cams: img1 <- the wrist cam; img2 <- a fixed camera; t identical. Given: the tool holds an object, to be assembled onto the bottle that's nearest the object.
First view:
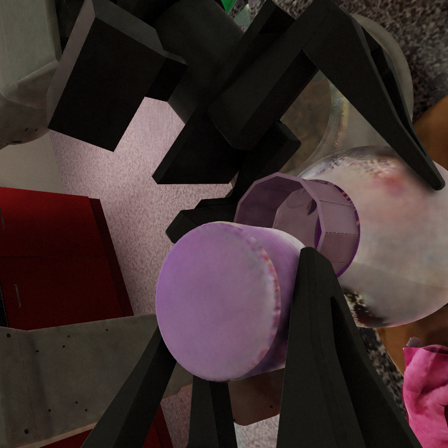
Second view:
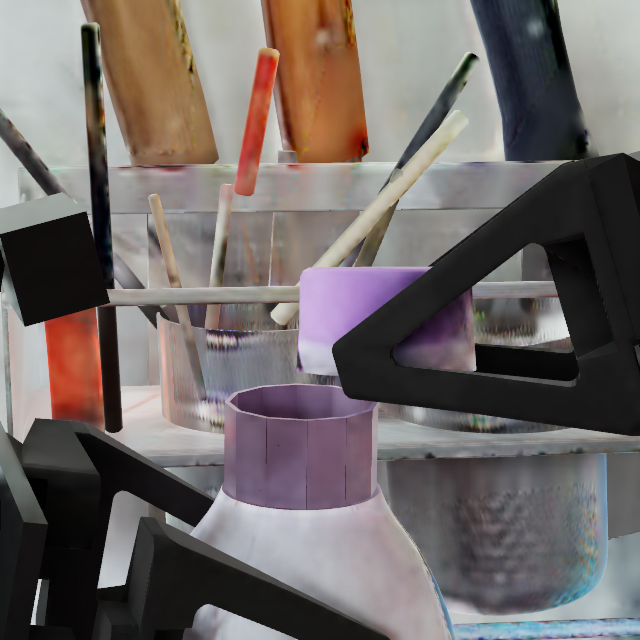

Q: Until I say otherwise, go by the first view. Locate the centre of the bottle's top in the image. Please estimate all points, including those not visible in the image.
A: (274, 230)

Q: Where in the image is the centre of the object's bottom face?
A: (260, 298)

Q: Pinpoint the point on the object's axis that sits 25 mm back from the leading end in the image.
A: (216, 300)

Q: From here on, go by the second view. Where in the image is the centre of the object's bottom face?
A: (386, 371)

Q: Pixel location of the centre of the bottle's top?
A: (302, 400)

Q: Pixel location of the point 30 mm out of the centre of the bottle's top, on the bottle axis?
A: (302, 294)

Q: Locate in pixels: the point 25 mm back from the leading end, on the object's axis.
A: (385, 279)

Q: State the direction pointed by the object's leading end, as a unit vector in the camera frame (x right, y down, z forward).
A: [0.00, 1.00, 0.04]

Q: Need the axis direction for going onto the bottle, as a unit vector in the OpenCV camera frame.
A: [-0.01, 0.98, 0.19]

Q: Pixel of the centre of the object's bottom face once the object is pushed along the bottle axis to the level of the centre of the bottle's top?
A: (385, 408)

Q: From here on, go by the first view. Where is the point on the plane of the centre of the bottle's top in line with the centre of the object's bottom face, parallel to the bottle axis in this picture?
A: (277, 295)

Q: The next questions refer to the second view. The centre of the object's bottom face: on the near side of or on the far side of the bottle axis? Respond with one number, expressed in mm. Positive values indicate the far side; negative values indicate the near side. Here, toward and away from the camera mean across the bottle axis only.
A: -6.9

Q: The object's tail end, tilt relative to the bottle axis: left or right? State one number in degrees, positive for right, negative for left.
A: -1

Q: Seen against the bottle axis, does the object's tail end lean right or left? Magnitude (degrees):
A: left, 1°

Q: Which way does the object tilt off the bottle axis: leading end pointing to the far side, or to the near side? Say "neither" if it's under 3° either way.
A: near side
